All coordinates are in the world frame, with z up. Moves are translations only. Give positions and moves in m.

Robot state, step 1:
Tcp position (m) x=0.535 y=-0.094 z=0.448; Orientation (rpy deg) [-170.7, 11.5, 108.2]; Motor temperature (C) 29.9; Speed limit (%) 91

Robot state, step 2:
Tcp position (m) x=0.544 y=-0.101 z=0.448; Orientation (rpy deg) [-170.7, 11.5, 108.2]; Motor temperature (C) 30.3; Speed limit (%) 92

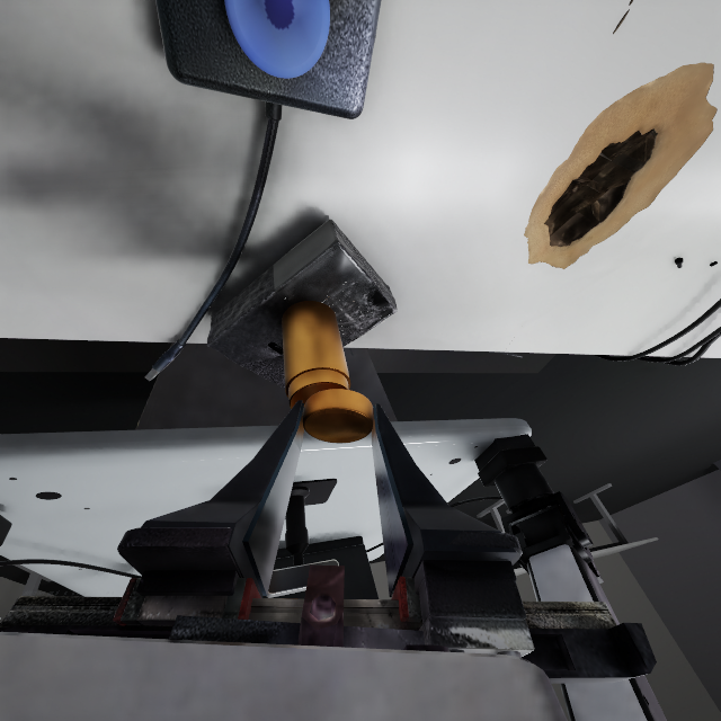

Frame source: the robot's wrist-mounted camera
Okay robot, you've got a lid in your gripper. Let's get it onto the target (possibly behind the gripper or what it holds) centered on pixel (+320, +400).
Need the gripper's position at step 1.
x=0.535 y=-0.094 z=0.448
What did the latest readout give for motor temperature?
30.3 C
